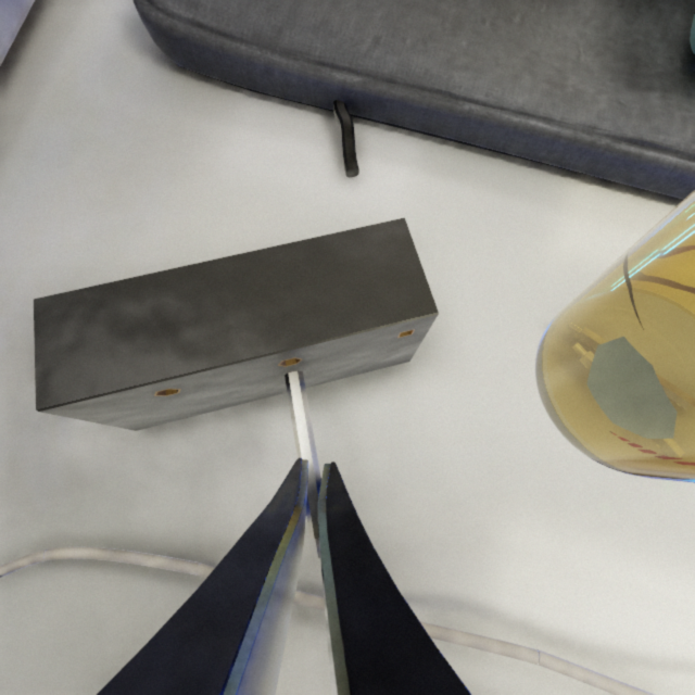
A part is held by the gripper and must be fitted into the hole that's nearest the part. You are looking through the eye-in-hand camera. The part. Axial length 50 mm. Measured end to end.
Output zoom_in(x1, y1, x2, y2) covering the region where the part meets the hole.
zoom_in(240, 340, 380, 480)
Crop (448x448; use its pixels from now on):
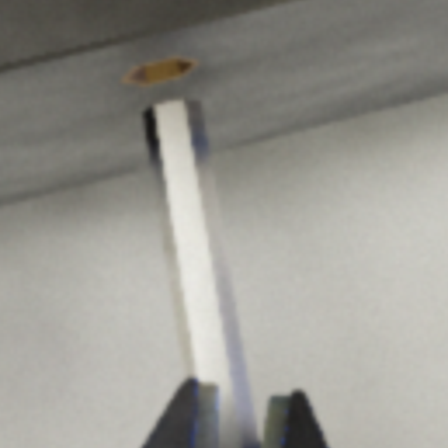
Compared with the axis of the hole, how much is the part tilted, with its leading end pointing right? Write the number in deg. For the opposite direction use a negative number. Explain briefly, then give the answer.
Leading end at [171, 106]
20 mm back along its center line: [207, 322]
If it were straight, that would be at [219, 319]
The difference has a component of 13.1 px left
At about 11.46 px/mm, that's 13.1 / 11.46 = 1.1 mm
Its rear end leans asin(1.1 / 20) = 3° that way, so its leading end points right
Answer: 3
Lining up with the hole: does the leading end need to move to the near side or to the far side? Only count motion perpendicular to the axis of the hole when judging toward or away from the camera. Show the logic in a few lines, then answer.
Leading end at [171, 106], hole at [160, 71]
Gap along the axis ≈ 2.6 mm
Pushed straight in, it lands at [165, 80]
Its miss has a component of 9.4 px to the far side
Scale that way ≈ 3.09 px/mm
Offset = 9.4 / 3.09 = 3.0 mm
Answer: near side
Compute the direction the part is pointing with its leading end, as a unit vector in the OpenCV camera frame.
[-0.20, -0.93, 0.30]
